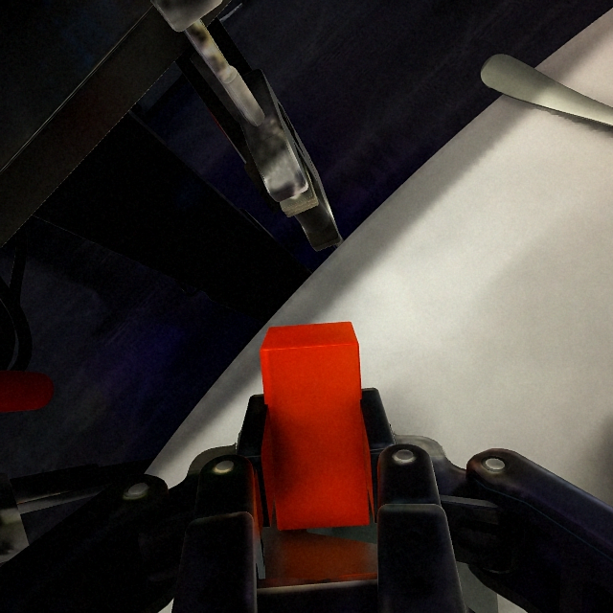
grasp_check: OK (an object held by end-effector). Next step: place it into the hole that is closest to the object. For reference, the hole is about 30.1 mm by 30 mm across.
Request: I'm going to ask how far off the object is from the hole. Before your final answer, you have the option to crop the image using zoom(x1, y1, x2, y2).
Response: zoom(130, 283, 460, 613)
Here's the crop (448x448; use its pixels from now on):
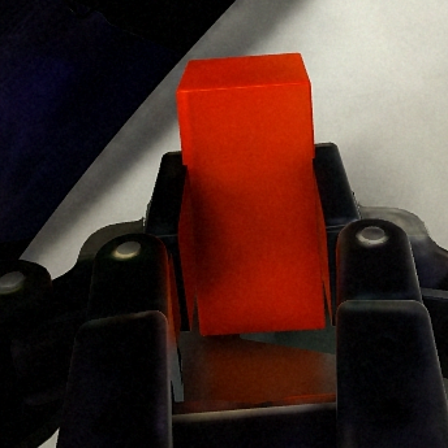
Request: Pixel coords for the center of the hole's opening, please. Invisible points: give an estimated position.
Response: [314, 306]
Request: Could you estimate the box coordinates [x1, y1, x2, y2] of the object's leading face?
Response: [200, 262, 326, 337]
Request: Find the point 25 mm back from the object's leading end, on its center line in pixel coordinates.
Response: [254, 204]
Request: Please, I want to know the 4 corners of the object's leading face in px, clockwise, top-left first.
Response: [208, 268], [313, 262], [326, 330], [200, 337]
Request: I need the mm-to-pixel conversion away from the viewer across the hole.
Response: 2.7
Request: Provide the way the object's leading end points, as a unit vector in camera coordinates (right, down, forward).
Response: [0.08, 0.98, 0.19]
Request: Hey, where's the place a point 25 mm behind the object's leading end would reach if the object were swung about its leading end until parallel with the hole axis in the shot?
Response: [256, 208]
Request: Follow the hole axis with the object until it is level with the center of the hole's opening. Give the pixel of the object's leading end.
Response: [262, 302]
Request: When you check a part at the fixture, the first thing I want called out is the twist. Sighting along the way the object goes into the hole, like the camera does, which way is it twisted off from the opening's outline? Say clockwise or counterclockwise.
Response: counterclockwise
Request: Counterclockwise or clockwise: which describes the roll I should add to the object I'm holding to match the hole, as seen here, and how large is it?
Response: Clockwise, 17°.
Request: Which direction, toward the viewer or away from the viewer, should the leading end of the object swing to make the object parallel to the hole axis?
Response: Away
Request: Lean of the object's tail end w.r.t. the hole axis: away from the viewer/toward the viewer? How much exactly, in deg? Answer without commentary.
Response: 4° away
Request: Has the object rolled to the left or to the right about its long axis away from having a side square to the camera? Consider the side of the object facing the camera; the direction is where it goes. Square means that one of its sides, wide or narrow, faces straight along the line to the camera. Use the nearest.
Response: Left
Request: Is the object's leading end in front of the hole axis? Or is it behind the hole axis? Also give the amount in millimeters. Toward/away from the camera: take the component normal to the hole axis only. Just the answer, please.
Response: 2.0 mm behind
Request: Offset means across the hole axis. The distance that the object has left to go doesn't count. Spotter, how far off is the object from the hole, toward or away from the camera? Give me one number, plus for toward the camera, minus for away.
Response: -2.0 mm
